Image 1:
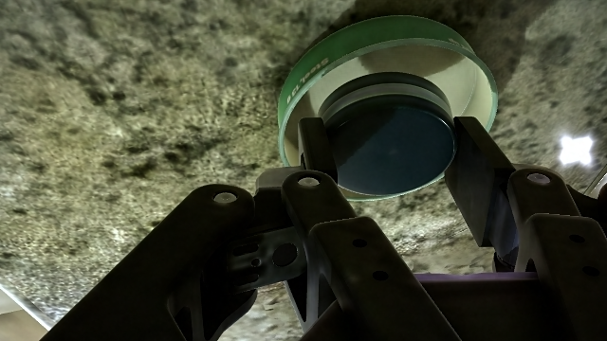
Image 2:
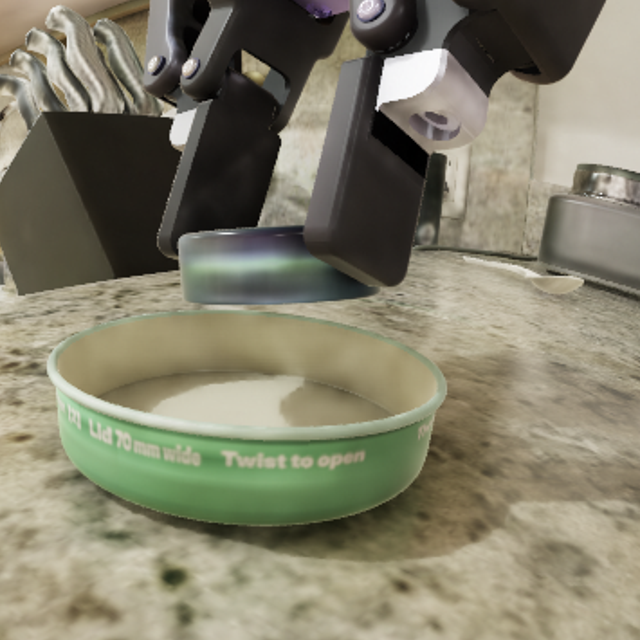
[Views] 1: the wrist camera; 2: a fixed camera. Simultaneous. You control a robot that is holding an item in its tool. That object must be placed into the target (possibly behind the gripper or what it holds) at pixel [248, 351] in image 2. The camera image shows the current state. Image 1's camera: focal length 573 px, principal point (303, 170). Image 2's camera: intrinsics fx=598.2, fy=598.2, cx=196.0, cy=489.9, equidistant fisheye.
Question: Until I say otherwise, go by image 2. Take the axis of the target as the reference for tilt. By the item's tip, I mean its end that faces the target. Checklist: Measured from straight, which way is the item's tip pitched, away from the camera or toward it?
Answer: The tip is pitched 5° toward the camera.
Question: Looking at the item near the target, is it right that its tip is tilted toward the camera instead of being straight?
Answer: Yes
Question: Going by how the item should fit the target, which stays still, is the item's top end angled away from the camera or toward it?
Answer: The top end is angled 5 degrees away from the camera.
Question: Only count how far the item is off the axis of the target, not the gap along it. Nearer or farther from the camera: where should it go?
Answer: nearer
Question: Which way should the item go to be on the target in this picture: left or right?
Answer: left
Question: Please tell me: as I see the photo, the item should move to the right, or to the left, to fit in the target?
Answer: To the left
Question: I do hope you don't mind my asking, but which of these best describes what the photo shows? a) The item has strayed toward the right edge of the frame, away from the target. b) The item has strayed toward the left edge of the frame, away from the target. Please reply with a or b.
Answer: a
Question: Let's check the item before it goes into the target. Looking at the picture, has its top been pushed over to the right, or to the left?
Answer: Left
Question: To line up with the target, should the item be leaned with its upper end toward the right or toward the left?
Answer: Its upper end should be leaned toward the right.
